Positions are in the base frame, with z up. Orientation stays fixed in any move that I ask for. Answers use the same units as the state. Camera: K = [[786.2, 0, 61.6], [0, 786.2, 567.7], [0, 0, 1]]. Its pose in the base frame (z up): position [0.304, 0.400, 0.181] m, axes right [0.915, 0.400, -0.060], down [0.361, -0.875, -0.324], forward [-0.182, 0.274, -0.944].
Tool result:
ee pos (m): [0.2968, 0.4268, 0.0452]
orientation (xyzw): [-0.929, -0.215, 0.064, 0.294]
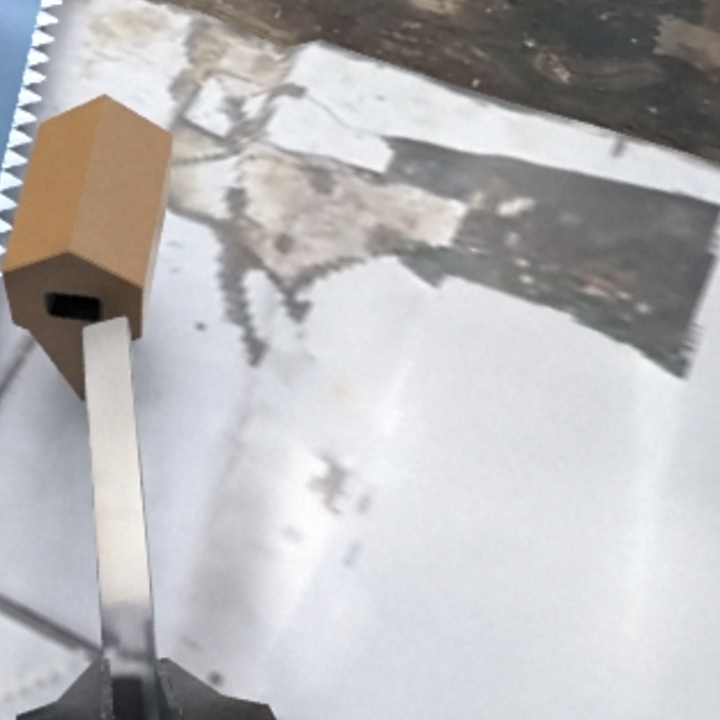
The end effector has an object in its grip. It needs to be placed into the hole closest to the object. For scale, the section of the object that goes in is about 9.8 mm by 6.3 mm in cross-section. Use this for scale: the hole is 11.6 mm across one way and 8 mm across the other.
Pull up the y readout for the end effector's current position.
0.4268
